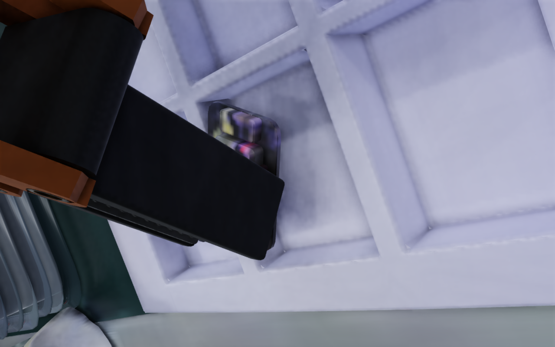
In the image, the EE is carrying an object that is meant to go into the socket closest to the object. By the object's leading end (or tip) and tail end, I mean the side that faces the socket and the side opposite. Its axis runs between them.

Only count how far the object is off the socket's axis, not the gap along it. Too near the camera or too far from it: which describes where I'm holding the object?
Too far from it.
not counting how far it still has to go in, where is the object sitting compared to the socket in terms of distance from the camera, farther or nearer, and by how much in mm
farther, 9.9 mm
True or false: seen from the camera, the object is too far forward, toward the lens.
False
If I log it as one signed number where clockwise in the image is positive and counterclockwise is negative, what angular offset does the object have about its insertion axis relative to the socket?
31°
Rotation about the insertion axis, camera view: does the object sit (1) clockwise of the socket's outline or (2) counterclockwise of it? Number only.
1
